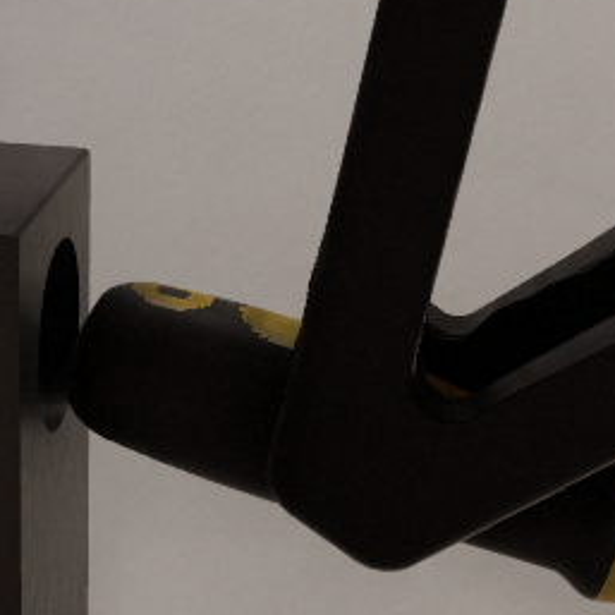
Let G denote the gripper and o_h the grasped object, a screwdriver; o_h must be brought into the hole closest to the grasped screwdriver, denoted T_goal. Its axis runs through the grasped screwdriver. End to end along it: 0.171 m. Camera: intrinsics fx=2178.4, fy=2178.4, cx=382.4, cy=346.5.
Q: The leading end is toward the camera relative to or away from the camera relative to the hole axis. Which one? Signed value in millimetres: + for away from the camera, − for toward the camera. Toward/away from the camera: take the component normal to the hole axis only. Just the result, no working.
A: -0.3
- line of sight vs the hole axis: 78.4°
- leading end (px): (77, 343)
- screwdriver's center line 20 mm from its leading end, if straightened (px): (282, 358)
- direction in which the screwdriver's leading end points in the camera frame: [-0.95, -0.31, -0.02]
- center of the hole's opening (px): (59, 334)
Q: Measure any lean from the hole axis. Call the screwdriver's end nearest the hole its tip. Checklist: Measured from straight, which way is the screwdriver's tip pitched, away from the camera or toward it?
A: The tip is pitched 4.4° toward the camera.
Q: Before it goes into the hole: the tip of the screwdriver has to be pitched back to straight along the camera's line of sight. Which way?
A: Away from the lens
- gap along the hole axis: 1.9 mm
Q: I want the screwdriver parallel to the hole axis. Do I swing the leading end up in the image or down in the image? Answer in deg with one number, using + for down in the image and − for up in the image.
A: 13.8
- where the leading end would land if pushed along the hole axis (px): (58, 341)
